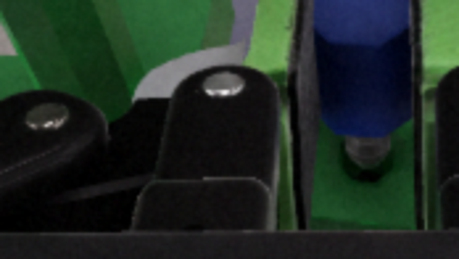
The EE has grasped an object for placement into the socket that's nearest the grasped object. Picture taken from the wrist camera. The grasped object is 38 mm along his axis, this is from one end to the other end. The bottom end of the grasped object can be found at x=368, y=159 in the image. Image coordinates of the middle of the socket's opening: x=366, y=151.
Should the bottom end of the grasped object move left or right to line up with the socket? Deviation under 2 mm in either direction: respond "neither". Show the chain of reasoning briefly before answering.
Lower end at x=368, y=159, socket at x=366, y=151
Gap along the axis ≈ 3.0 mm
Pushed straight in, it lands at x=369, y=167
Its miss has a component of 1.5 px right
Scale that way ≈ 6.28 px/mm
Offset = 1.5 / 6.28 = 0.2 mm
Answer: neither
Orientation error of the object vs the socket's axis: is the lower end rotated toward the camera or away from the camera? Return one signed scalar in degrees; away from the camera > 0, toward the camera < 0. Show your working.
Lower end at x=368, y=159
30 mm back along its center line: x=362, y=37
If it were straight, that would be at x=361, y=65
The difference has a component of 29.4 px away from the camera
At about 6.31 px/mm, that's 29.4 / 6.31 = 4.7 mm
Its upper end leans asin(4.7 / 30) = 9° that way, so its lower end points toward the camera
Answer: -9
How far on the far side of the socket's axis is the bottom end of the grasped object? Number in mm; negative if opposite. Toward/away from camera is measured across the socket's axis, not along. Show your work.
Lower end at x=368, y=159, socket at x=366, y=151
Gap along the axis ≈ 3.0 mm
Pushed straight in, it lands at x=369, y=167
Its miss has a component of 16.4 px toward the camera
Scale that way ≈ 5.77 px/mm
Offset = 16.4 / 5.77 = 2.8 mm
Answer: -2.8
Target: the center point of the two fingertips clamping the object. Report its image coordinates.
x=361, y=6
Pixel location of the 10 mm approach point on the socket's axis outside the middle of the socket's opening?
x=364, y=123
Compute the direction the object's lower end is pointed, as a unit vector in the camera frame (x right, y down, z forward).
[0.06, 0.68, 0.73]
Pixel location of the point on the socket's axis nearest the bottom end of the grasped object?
x=365, y=143
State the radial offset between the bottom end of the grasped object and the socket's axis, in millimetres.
2.9 mm
